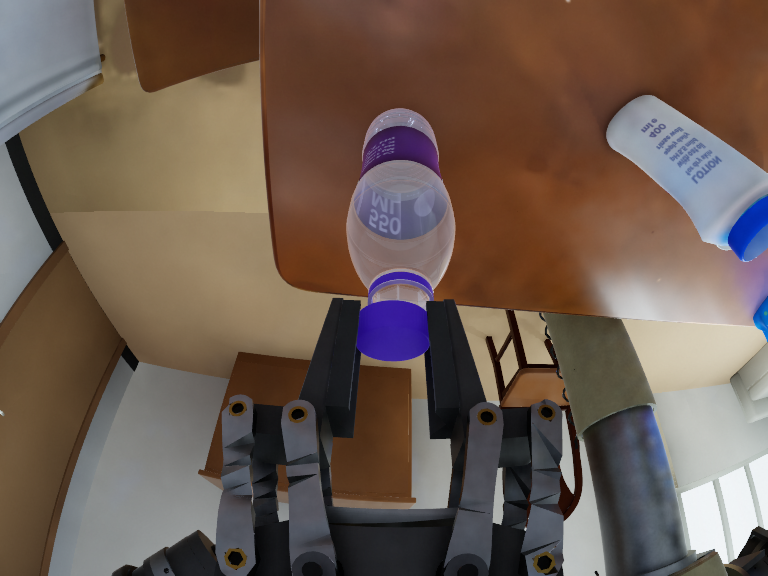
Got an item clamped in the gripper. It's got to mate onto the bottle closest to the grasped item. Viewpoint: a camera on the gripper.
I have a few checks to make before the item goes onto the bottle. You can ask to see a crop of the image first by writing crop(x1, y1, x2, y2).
crop(320, 270, 440, 390)
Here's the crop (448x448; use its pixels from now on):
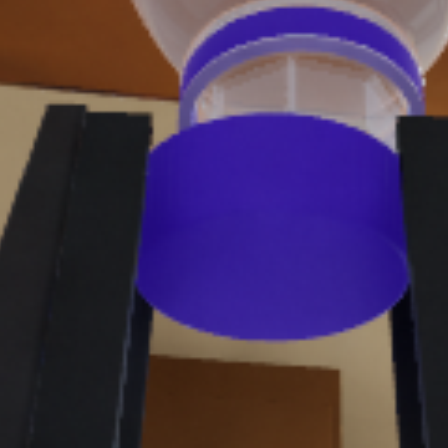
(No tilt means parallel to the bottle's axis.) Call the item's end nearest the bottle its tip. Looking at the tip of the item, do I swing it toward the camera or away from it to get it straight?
Away
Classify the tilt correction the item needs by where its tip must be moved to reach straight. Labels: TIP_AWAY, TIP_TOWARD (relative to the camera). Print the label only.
TIP_AWAY
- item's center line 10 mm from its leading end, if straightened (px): (270, 263)
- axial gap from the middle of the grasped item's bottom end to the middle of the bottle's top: 5 mm
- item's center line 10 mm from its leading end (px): (271, 268)
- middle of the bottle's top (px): (301, 183)
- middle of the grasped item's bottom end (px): (272, 194)
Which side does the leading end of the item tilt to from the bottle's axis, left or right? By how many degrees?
1 degree left
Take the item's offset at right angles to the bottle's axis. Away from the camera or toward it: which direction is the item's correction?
Away from the camera.
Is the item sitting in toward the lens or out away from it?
in
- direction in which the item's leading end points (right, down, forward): [0.02, -0.78, 0.62]
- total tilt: 6 degrees
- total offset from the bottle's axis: 5 mm
